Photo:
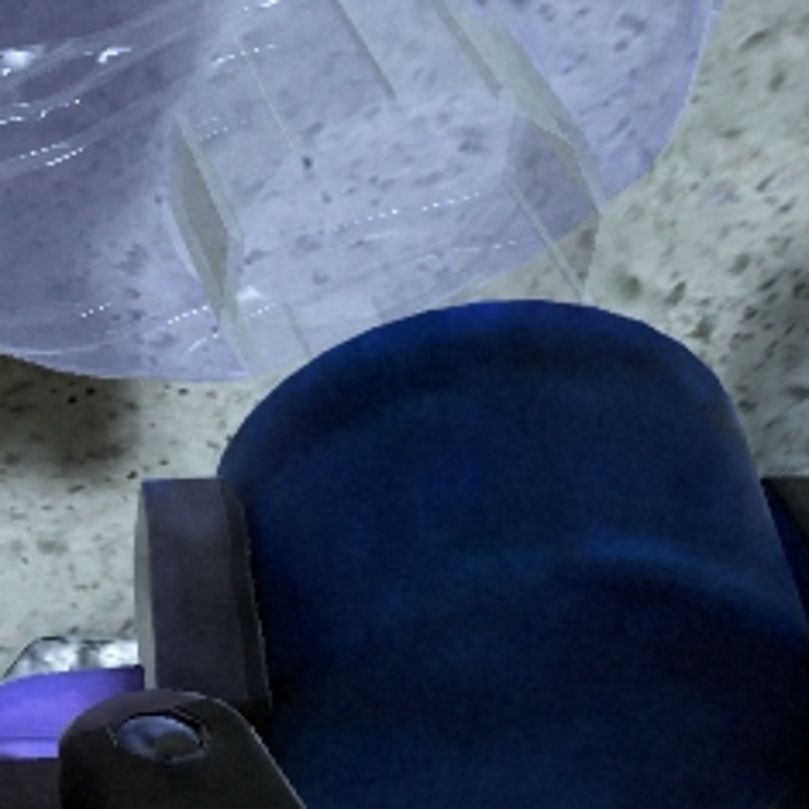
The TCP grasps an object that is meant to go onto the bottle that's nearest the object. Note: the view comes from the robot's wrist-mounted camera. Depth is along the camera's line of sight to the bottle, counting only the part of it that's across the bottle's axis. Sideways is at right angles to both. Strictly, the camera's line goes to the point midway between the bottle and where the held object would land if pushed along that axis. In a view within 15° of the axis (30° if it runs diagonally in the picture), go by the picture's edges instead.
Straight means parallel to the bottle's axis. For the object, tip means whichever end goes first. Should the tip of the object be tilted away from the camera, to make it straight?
Yes
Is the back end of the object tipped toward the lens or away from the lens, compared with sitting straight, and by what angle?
Away from the lens, 6°
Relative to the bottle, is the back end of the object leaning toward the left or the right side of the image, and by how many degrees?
Toward the left side, 12 degrees
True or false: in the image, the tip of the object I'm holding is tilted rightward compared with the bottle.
True
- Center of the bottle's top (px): (418, 272)
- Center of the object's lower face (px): (468, 487)
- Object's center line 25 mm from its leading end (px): (523, 747)
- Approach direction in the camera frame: [-0.17, -0.64, 0.75]
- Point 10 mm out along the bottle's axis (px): (452, 334)
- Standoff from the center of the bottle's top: 28.8 mm
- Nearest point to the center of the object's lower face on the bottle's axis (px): (526, 465)
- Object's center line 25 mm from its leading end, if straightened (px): (580, 701)
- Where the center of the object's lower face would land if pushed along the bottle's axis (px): (367, 292)
